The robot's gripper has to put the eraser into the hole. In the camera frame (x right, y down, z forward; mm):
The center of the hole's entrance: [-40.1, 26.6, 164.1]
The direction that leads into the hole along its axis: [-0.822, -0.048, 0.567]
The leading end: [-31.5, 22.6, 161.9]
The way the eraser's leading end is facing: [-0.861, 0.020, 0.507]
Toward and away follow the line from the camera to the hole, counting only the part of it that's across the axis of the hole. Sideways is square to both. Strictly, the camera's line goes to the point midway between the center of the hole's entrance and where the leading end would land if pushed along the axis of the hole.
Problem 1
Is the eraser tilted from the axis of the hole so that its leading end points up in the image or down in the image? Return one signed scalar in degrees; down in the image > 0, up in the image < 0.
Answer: +5
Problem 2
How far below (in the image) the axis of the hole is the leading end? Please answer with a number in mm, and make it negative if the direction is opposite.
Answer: -5.0
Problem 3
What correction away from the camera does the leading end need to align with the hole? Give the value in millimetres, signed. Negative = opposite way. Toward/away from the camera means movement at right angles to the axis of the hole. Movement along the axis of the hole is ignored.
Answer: -1.9
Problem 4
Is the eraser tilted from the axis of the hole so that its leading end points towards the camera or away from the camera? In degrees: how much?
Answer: Towards, 3 degrees
